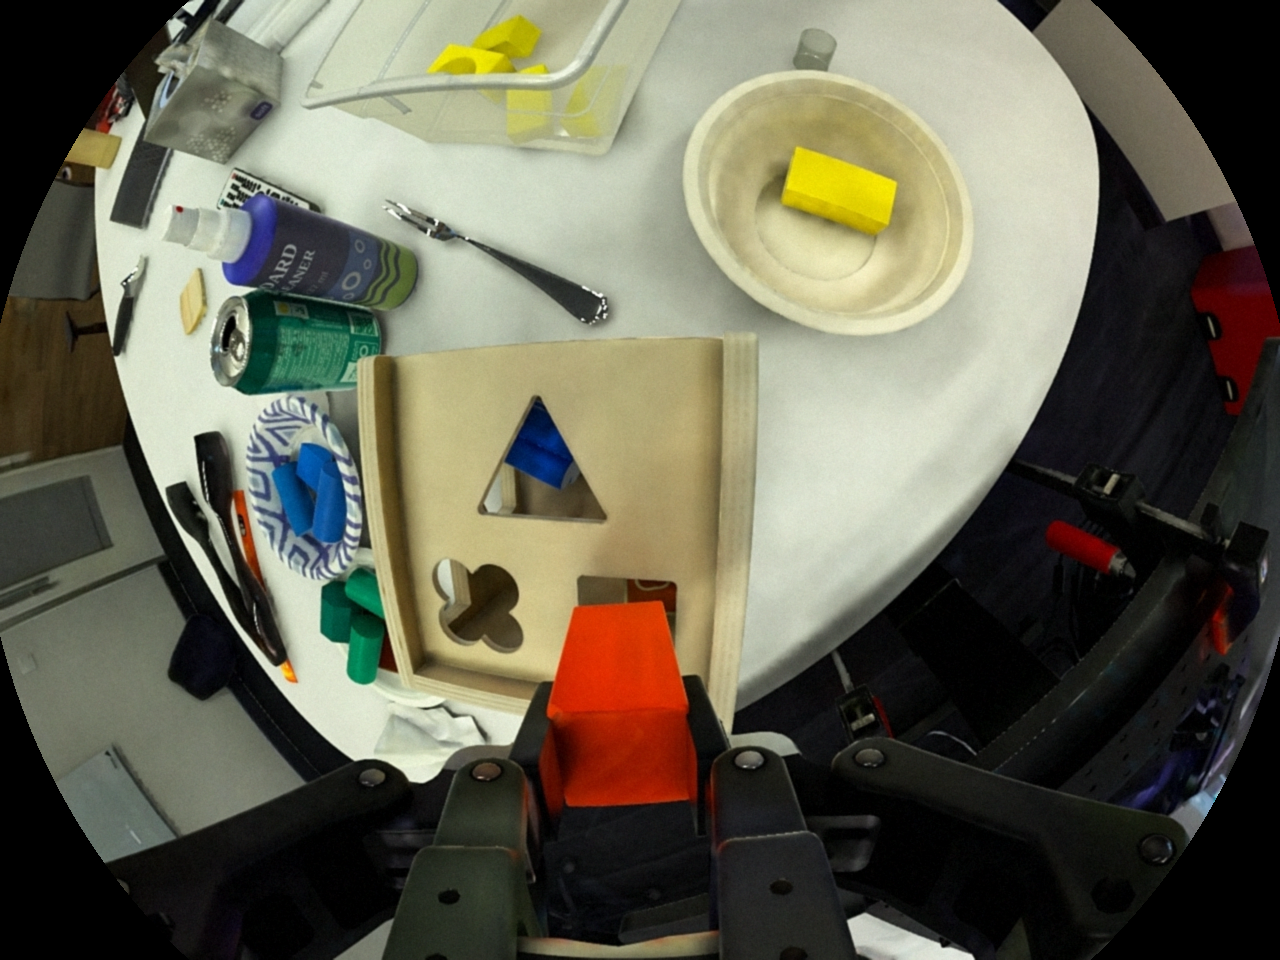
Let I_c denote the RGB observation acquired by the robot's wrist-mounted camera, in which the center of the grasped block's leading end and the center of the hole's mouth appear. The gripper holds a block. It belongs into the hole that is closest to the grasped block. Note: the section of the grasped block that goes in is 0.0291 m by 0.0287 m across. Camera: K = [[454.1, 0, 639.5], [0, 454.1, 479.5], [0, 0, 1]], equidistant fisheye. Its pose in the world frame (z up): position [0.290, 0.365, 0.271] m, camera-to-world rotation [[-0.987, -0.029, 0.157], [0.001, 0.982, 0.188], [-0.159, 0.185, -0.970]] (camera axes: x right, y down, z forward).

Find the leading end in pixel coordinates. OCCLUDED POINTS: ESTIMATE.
(621, 642)

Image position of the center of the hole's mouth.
(626, 623)

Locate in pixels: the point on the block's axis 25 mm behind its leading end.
(622, 681)

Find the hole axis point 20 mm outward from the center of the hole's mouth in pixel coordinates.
(614, 652)

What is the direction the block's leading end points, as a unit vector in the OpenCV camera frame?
[-0.05, -0.10, 0.99]

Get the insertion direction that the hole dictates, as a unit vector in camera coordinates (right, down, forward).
[0.16, -0.19, 0.97]

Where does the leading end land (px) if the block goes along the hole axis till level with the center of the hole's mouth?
(628, 624)

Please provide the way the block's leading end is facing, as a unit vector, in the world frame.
[0.21, 0.08, -0.97]

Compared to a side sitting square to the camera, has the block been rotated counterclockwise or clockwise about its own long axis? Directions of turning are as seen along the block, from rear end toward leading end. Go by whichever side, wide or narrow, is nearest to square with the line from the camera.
Counterclockwise

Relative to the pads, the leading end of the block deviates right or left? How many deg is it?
0°

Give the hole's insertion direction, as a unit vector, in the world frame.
[0.00, 0.00, -1.00]

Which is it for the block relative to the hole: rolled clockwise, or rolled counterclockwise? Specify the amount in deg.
5° counterclockwise

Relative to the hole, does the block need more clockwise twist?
Yes.

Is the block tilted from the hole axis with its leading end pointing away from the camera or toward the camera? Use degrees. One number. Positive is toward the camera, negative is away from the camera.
-9

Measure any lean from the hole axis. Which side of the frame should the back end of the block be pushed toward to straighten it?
Left

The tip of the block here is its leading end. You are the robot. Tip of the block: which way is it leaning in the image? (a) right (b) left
b

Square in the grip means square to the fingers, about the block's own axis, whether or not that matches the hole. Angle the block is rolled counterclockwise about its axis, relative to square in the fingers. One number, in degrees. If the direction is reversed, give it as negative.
1

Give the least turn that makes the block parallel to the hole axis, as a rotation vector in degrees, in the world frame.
[-5, 12, 0]
